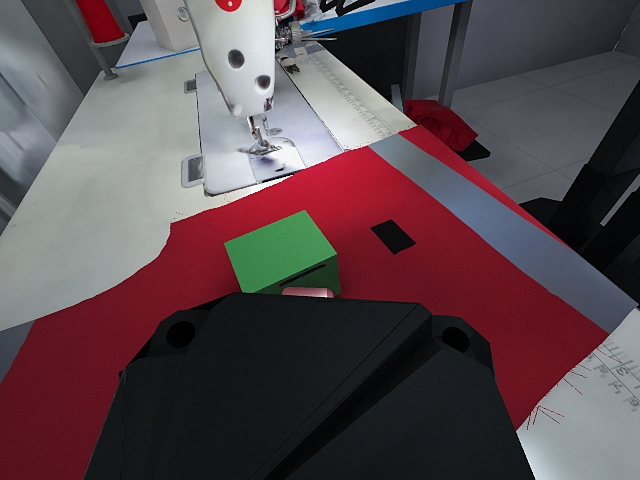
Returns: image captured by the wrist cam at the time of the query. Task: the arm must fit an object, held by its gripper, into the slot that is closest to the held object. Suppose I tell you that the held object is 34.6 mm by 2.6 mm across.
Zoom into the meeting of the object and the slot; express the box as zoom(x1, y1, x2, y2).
zoom(250, 230, 350, 330)
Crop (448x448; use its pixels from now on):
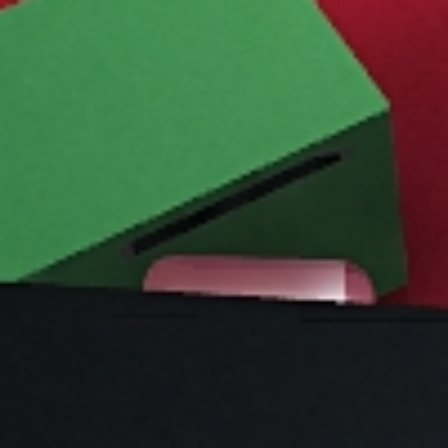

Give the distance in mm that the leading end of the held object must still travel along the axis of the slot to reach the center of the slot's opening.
8 mm

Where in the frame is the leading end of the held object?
(260, 263)

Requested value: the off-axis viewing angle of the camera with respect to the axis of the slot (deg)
53.8

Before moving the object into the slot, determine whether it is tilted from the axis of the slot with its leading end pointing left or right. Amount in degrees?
24.3° right

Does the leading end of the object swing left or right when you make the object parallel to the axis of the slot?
left

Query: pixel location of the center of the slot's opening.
(239, 199)

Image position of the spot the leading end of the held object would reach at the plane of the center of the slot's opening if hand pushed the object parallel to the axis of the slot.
(240, 228)

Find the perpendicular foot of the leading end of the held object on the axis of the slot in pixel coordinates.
(260, 235)

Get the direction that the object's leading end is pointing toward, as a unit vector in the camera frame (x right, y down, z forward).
[-0.01, -0.69, 0.73]

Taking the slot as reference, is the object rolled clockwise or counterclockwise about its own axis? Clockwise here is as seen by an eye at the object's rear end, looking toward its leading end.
clockwise

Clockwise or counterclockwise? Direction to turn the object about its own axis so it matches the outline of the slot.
counterclockwise

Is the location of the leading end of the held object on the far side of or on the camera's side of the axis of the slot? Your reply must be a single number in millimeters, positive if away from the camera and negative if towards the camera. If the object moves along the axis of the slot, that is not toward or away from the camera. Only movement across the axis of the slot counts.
7

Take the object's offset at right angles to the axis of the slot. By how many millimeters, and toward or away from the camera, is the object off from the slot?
7 mm away from the camera.

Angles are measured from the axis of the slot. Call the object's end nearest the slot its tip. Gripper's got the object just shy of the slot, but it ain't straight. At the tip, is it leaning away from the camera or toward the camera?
Away

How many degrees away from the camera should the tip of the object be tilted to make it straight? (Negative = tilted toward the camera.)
-8.4°
